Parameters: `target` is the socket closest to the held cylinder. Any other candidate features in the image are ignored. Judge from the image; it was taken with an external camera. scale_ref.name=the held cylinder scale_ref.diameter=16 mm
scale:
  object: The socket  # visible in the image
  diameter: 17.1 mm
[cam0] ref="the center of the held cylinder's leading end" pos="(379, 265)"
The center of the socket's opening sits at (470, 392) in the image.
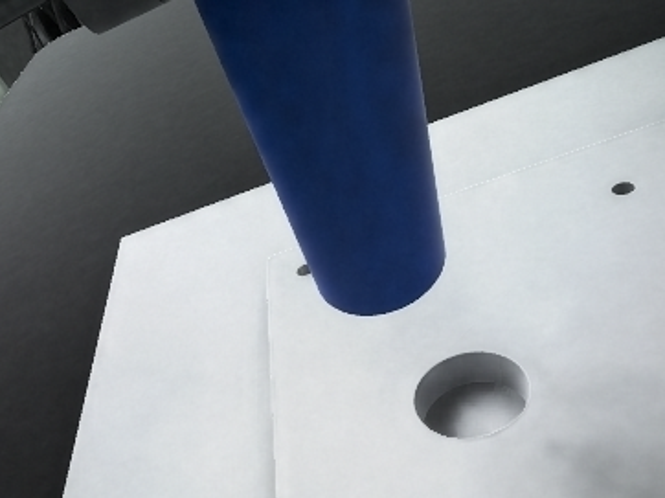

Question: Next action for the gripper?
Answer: Tilt the held cylinder's rear end 10° to the far side, pivoting on its lower end. Move the held cylinder 7.6 mm right. Then guide it straight in.
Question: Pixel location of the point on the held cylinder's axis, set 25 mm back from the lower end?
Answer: (322, 64)
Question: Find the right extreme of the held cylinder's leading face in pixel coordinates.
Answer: (444, 246)
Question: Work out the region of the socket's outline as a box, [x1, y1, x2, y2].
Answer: [415, 351, 528, 437]
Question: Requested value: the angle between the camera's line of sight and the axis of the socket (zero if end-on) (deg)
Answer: 41°
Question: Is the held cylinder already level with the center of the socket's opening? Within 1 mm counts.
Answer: No
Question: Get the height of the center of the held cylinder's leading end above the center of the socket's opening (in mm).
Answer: 27.5 mm
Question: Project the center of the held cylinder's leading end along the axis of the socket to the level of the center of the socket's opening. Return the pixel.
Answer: (421, 407)
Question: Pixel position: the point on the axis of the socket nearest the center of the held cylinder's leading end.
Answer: (440, 244)
